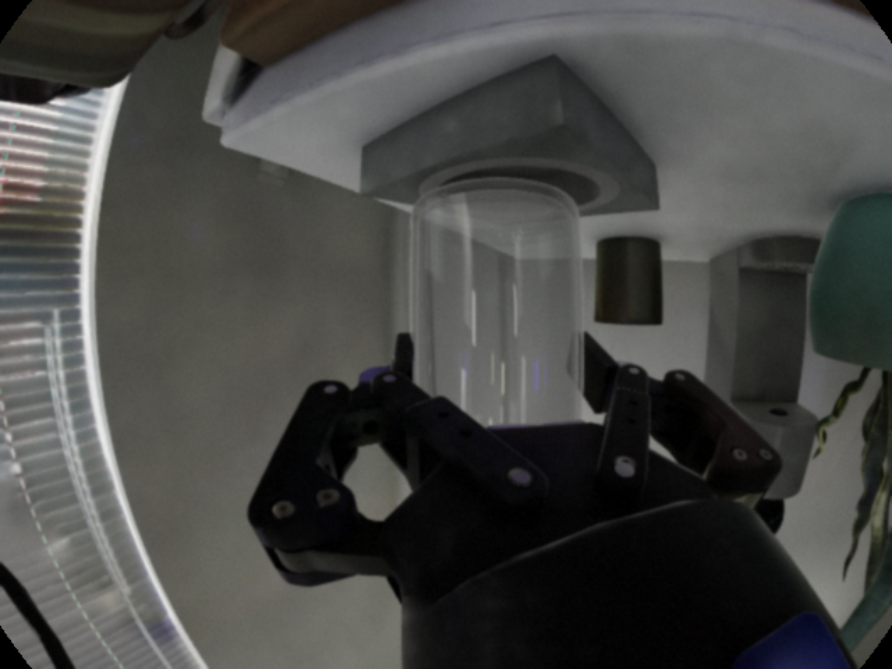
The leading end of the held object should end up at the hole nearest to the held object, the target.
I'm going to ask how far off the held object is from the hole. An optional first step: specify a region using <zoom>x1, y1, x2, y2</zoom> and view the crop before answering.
<zoom>240, 70, 680, 510</zoom>
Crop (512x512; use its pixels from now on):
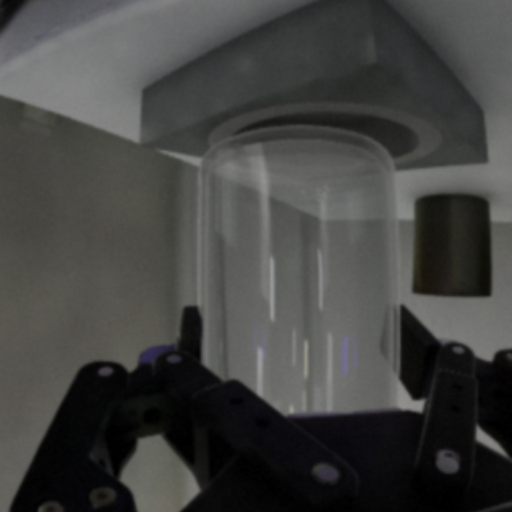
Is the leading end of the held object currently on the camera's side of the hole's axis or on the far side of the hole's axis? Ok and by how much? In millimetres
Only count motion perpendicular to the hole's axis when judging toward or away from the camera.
Can't tell exactly from this view: probably between 10.0 mm to the camera's side and 1.0 mm to the far side. I'd look again from closer, or from another side.
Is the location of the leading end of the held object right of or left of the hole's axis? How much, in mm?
left, 11.5 mm
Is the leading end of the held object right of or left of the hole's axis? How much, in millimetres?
left, 11.5 mm
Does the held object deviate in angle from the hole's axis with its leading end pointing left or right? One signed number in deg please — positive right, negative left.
-1
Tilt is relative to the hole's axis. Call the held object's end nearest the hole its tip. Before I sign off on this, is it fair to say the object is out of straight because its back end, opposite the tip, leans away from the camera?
No
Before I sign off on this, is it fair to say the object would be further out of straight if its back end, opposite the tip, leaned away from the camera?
No
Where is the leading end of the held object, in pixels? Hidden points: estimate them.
(296, 156)
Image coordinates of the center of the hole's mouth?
(324, 144)
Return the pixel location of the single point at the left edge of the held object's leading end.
(208, 161)
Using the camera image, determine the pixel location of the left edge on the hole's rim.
(231, 147)
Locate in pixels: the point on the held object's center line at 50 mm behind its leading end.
(299, 285)
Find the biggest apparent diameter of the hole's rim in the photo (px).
190 px
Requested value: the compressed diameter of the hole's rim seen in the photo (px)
54 px
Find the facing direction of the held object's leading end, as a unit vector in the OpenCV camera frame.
[-0.01, -1.00, -0.03]
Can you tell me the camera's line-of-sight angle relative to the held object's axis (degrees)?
71°
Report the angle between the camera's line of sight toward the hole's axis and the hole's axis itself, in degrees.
74°
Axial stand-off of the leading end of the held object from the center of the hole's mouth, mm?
6.6 mm
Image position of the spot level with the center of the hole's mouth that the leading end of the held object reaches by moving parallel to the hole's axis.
(295, 140)
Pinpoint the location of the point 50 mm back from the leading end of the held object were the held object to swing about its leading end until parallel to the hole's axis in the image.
(297, 285)
